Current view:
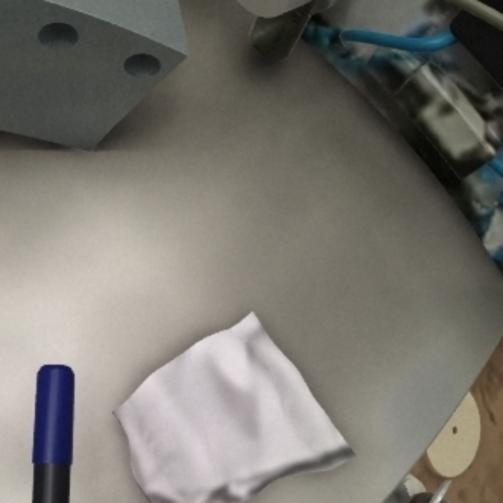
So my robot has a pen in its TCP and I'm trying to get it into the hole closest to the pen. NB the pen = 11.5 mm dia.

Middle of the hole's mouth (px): (58, 36)
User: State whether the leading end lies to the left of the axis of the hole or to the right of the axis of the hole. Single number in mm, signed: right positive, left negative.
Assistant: 2
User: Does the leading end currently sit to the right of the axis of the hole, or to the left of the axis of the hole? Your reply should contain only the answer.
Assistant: Right
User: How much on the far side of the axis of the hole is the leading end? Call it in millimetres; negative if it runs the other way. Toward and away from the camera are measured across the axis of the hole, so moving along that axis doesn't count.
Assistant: 7
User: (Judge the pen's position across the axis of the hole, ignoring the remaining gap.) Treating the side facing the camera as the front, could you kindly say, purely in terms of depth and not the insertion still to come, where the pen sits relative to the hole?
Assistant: Behind it
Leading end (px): (56, 367)
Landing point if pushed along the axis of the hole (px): (63, 48)
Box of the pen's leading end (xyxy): [38, 363, 74, 371]
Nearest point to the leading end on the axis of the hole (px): (48, 365)
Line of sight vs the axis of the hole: 42 degrees
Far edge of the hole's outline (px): (58, 49)
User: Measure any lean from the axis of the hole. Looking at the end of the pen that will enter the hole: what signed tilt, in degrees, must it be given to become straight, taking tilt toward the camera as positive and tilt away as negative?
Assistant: 7°
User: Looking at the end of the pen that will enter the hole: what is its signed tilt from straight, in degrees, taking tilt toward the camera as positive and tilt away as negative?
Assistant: -7°
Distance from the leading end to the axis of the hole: 7 mm
